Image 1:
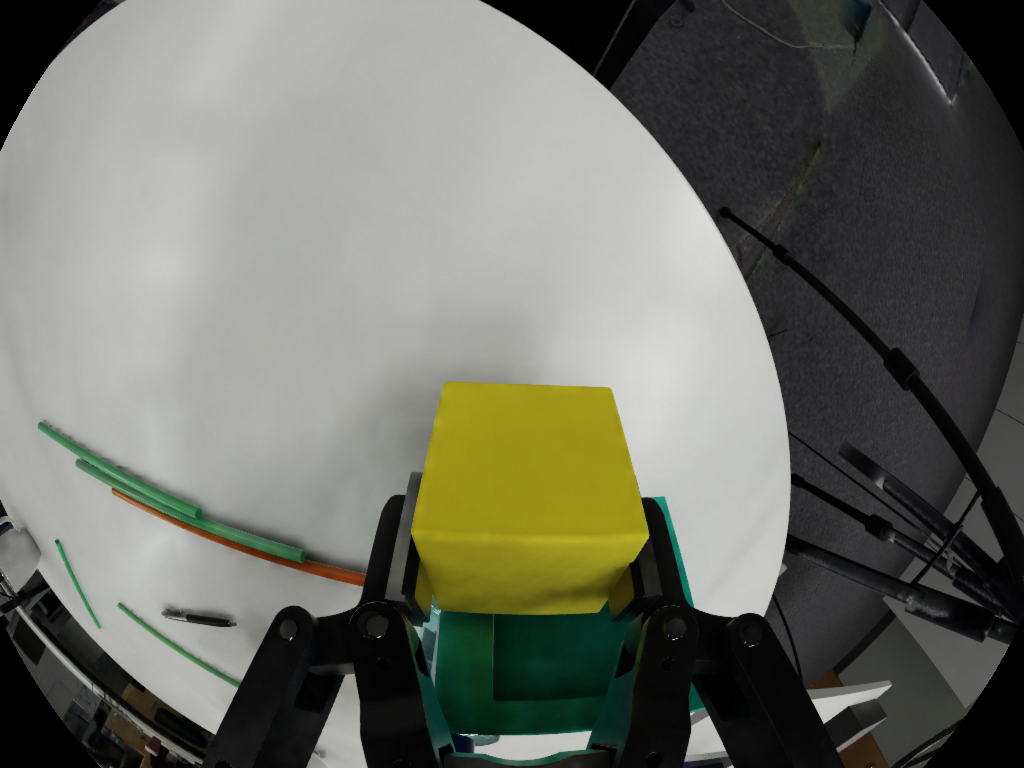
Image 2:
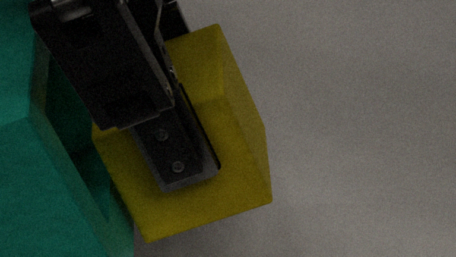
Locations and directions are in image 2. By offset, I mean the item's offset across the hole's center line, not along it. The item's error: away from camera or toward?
Away from the camera.

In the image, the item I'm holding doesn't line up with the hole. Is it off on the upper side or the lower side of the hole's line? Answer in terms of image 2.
lower
